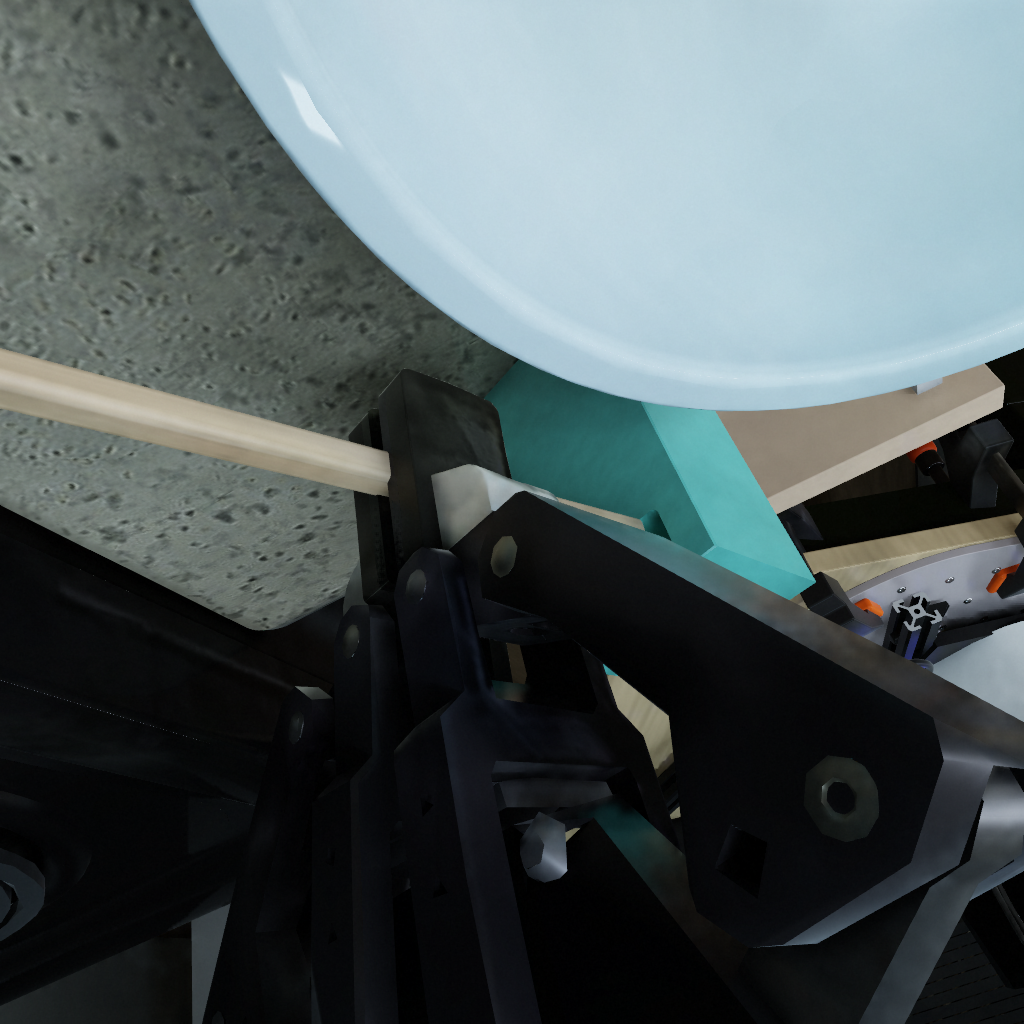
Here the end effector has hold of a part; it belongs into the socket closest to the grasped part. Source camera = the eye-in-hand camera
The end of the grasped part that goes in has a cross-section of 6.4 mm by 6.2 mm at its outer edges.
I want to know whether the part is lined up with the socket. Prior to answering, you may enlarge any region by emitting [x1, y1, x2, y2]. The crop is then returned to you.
[570, 450, 700, 580]
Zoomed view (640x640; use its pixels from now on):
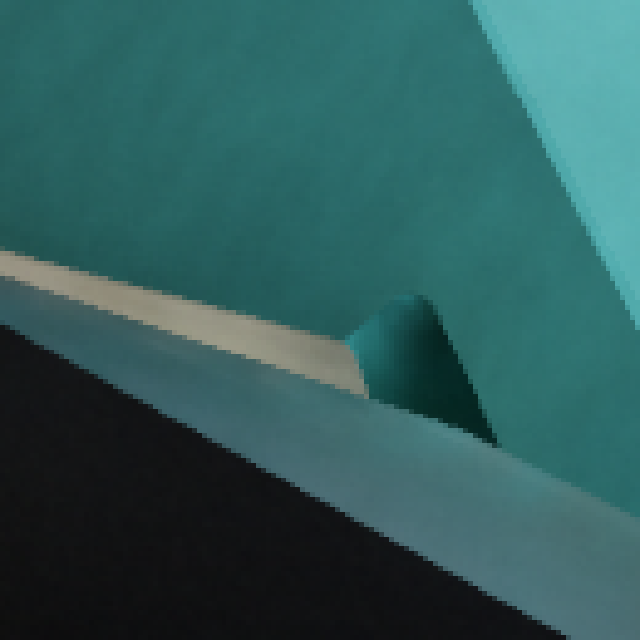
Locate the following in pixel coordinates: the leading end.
(324, 431)
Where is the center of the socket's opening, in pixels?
(377, 442)
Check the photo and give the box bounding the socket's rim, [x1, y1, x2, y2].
[252, 276, 511, 609]
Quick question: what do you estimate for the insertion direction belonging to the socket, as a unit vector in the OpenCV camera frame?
[0.74, 0.24, 0.63]
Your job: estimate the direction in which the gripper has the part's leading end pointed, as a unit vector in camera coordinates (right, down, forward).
[0.76, 0.19, 0.62]
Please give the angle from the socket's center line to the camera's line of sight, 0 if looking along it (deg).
41
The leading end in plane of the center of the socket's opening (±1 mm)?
yes
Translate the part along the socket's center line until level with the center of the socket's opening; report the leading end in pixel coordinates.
(336, 435)
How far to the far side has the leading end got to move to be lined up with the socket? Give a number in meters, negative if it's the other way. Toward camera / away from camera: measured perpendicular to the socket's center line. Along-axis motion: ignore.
-0.002
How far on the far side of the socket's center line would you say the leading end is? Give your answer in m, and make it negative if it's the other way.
0.002
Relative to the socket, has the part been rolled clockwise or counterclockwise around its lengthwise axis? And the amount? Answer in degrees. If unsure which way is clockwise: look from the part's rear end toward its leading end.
6 degrees clockwise
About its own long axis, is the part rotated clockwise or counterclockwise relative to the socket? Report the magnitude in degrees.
6 degrees clockwise
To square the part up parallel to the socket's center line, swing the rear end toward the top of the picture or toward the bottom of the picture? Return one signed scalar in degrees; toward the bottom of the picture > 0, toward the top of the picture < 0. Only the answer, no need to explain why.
-3
